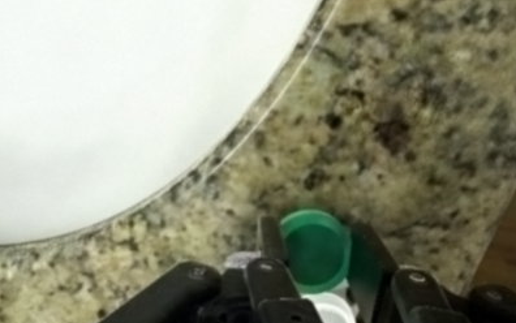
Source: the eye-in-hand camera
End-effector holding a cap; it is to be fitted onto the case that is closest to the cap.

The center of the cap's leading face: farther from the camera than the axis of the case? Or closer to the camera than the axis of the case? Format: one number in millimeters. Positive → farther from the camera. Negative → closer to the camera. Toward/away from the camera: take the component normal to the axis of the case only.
-19

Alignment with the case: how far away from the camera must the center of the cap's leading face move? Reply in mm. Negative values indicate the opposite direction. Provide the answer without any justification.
19

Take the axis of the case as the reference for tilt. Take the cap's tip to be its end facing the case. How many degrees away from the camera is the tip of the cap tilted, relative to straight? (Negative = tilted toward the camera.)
12°

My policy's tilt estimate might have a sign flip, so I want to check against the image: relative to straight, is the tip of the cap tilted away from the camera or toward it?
The tip is tilted away from the camera.

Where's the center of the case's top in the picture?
(332, 265)

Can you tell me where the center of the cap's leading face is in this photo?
(308, 248)

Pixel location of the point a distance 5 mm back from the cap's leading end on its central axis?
(310, 252)

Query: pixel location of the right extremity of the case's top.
(364, 256)

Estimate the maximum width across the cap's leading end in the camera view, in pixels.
80

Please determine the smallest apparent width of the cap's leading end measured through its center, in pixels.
77

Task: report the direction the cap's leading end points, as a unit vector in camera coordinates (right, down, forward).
[0.01, -0.15, 0.99]

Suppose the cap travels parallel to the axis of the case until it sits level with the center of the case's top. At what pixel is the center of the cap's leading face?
(303, 233)

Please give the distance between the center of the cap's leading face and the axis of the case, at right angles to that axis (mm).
20
